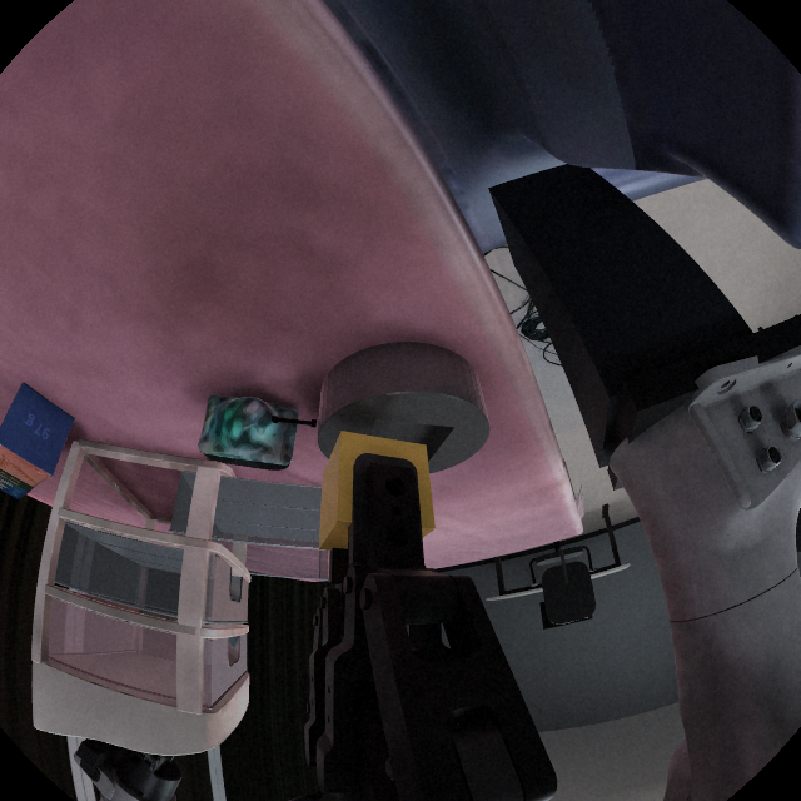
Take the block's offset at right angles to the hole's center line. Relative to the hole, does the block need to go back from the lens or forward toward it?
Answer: Back from the lens, 29 mm.

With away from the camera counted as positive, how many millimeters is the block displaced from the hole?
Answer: -29 mm

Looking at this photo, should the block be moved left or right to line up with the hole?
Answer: It should be moved right.

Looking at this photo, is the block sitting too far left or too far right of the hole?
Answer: It's sitting too far left.

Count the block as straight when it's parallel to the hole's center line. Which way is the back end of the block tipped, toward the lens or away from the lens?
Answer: Toward the lens

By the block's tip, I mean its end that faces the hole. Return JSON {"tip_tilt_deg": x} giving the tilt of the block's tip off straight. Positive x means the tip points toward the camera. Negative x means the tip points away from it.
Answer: {"tip_tilt_deg": -4}

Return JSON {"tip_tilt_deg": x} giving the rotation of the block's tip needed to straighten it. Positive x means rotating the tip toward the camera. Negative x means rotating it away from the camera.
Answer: {"tip_tilt_deg": 4}

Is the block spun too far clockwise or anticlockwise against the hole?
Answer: clockwise

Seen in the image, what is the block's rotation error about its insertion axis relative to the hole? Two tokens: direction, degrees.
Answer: clockwise 6

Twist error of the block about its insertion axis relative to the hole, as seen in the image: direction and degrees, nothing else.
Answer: clockwise 6°
